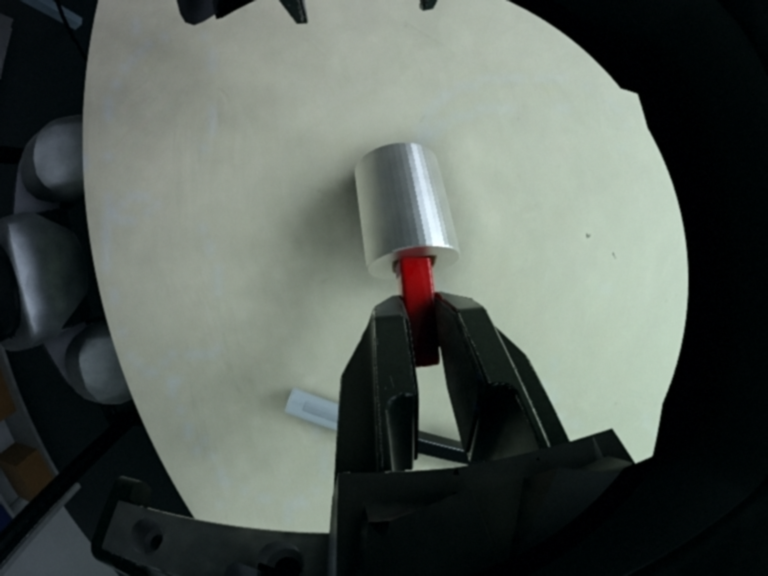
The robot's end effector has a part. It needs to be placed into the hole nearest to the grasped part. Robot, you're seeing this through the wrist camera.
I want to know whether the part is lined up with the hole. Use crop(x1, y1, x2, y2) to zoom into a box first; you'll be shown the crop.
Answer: crop(320, 170, 520, 370)
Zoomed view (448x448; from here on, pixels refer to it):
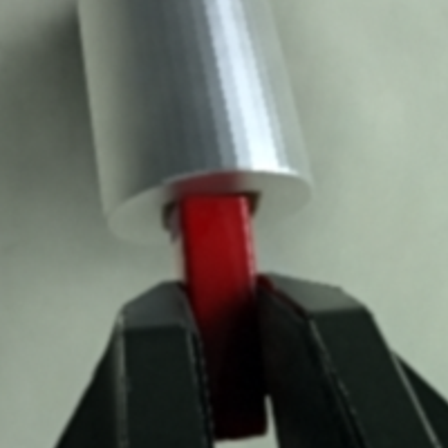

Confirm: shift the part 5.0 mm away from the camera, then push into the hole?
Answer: Not yet. Tilt the part's back end 3.6° right, pivoting on its leading end. Twist it 9.8° counterclockwise, as seen from its back end. Then make that move, and push it straight in.

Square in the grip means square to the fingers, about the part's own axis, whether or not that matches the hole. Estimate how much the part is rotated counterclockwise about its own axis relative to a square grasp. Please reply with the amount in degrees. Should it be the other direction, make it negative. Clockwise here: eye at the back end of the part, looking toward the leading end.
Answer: -8.2

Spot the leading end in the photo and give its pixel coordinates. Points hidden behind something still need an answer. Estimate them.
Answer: (207, 208)

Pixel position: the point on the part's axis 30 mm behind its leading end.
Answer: (226, 406)

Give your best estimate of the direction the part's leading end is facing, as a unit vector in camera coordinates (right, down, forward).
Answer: [-0.07, -0.96, 0.27]

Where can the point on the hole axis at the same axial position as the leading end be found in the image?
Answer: (211, 218)

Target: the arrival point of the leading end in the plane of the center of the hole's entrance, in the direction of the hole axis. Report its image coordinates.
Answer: (206, 202)

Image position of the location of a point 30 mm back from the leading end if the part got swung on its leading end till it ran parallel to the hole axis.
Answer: (239, 404)
